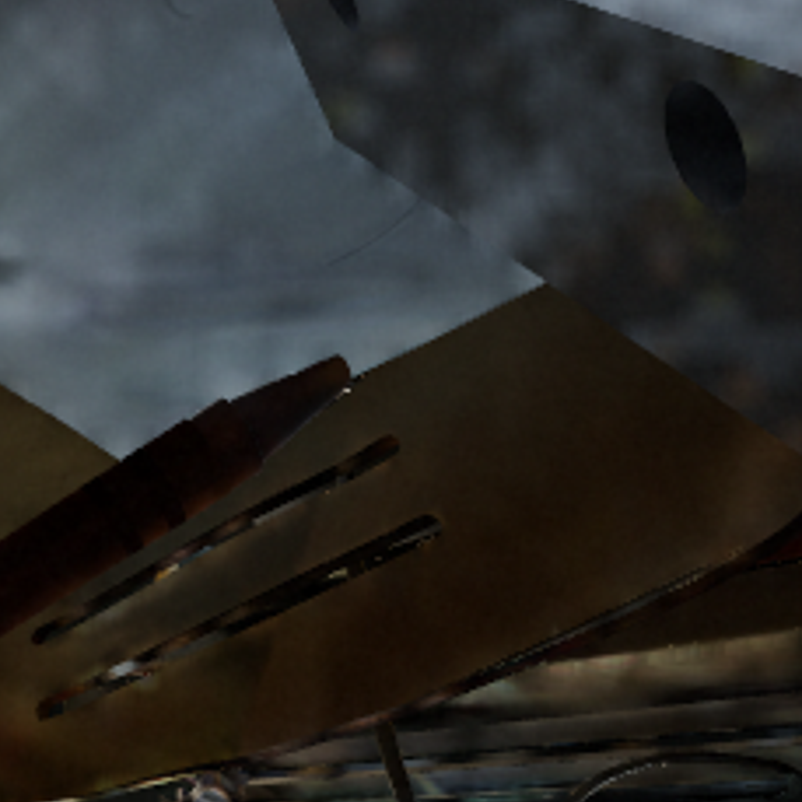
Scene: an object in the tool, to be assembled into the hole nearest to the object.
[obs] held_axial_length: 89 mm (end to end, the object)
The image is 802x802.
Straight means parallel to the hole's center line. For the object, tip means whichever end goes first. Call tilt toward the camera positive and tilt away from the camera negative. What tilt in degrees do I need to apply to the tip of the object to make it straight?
+12.6°
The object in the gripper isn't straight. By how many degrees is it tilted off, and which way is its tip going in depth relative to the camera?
12.6°, tip away from the camera
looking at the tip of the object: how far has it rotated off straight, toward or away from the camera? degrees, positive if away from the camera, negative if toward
+12.6°
